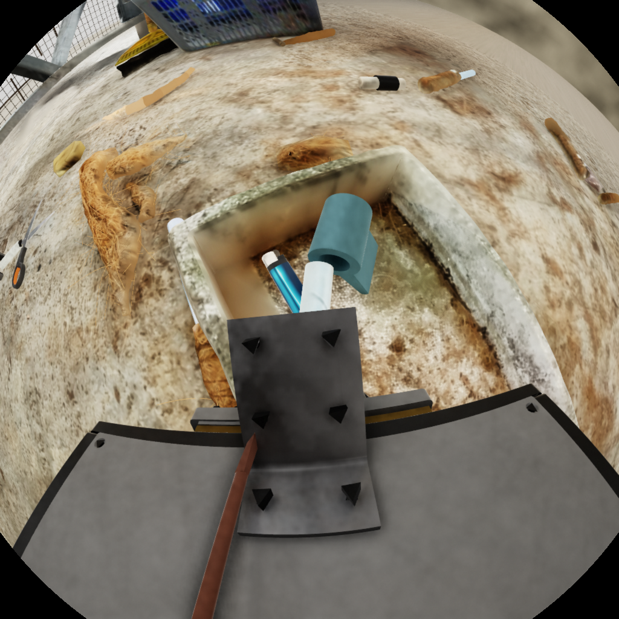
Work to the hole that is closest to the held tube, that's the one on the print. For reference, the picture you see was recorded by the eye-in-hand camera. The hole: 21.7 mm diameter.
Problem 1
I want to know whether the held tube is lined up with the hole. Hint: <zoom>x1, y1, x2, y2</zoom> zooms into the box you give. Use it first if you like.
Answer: <zoom>270, 230, 370, 330</zoom>
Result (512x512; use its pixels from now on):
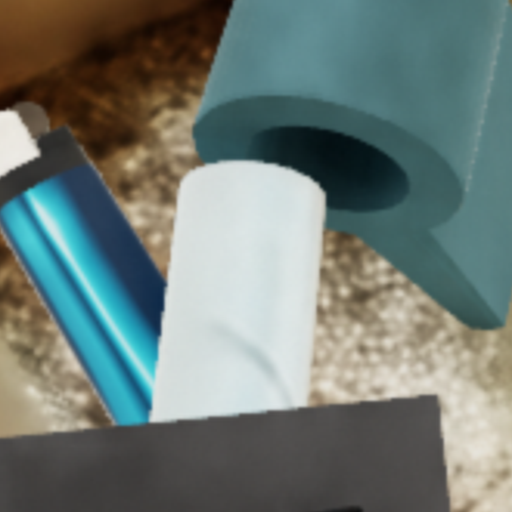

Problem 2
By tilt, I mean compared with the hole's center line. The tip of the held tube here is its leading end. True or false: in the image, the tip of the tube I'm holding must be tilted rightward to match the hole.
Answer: True

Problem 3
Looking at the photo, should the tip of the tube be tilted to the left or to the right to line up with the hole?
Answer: To the right.

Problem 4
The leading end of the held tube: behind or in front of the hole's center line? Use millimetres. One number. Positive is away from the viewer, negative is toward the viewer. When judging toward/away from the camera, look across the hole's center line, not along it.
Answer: 3.8

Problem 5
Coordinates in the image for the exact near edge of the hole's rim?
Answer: (339, 132)

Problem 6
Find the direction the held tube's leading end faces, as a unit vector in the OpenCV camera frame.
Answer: [0.11, -0.96, 0.26]

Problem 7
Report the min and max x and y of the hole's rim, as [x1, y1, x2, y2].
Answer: [244, 125, 410, 212]

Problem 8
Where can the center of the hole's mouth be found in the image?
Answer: (326, 170)

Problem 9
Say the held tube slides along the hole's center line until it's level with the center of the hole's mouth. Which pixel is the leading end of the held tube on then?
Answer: (260, 165)

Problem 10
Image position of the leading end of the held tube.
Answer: (252, 192)
